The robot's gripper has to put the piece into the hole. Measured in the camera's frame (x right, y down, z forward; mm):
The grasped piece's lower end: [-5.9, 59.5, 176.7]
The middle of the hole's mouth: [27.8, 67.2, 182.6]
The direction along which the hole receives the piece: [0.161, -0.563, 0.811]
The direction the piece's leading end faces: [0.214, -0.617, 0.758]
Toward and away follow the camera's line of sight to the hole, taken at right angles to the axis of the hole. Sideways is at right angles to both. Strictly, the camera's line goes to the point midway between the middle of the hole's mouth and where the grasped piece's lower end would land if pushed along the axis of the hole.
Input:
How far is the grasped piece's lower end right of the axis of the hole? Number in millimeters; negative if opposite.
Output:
-34
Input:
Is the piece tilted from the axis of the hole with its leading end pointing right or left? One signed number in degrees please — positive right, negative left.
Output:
2.9
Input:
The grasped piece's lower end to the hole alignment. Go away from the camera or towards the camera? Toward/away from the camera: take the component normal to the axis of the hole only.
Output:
away
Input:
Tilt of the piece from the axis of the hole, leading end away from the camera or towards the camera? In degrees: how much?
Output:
towards, 4.4°
